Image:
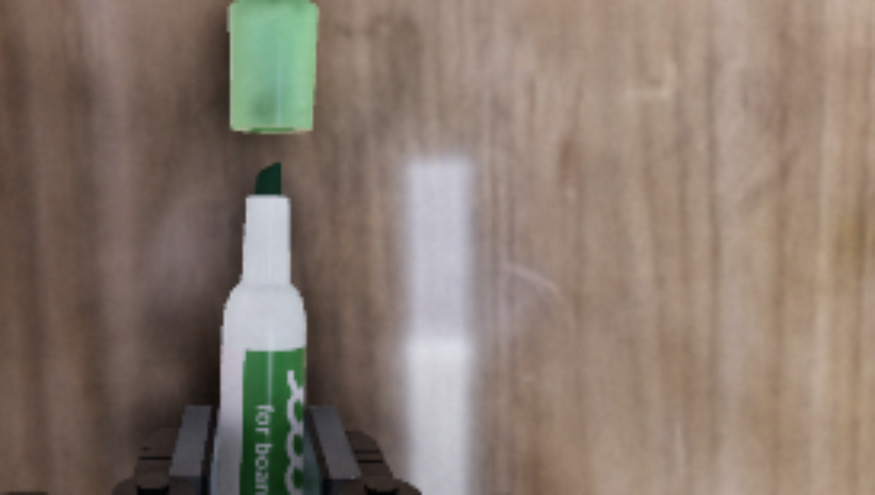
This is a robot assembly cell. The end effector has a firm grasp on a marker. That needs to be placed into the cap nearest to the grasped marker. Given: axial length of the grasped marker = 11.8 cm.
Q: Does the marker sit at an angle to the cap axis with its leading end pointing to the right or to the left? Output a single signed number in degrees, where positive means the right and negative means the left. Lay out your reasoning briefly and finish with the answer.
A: Leading end at (273,161)
50 mm back along its center line: (265,418)
If it were straight, that would be at (269,417)
The difference has a component of 3.0 px to the left
At about 5.08 px/mm, that's 3.0 / 5.08 = 0.6 mm
Its back end leans asin(0.6 / 50) = 1° that way, so its leading end points to the right
Answer: 1
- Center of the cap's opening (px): (271,129)
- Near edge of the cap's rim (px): (271,127)
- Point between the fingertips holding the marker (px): (259,466)
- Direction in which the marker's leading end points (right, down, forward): [0.03, -1.00, -0.08]
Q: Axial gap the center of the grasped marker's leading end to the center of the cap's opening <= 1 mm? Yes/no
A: No
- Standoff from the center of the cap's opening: 6.3 mm
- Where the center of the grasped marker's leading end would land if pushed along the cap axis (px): (273,128)
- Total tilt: 1 degree
